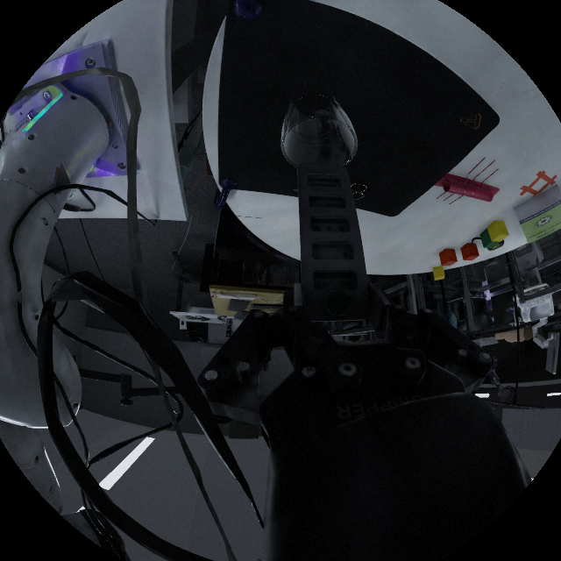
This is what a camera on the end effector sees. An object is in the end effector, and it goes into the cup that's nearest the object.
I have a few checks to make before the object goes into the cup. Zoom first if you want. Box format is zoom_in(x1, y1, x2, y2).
zoom_in(140, 90, 410, 360)
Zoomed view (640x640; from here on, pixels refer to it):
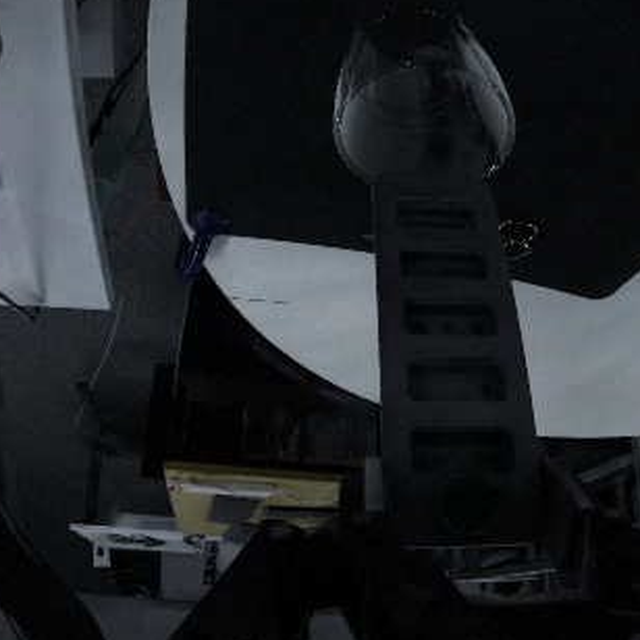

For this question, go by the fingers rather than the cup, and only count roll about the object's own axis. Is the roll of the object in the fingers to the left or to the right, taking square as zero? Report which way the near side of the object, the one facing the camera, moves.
Right

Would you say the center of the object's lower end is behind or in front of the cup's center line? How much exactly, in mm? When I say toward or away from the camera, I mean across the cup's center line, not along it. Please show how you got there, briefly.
Leading end at (429, 176), cup at (425, 135)
Gap along the axis ≈ 17.1 mm
Pushed straight in, it lands at (425, 151)
Its miss has a component of 16.0 px away from the viewer
Scale that way ≈ 1.7 px/mm
Offset = 16.0 / 1.7 = 9.4 mm
Final answer: 9.4 mm behind

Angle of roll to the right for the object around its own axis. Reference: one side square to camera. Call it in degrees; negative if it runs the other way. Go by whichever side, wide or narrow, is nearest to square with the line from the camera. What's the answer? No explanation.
14

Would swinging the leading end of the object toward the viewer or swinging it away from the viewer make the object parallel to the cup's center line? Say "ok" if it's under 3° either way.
ok

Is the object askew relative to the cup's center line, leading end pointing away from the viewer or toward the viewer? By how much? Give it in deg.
1° away
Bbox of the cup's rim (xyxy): [340, 67, 507, 191]
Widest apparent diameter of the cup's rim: 167 px
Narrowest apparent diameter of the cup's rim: 124 px
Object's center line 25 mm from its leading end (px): (436, 218)
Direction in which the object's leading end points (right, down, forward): [0.01, -0.95, 0.31]
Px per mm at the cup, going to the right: 2.3
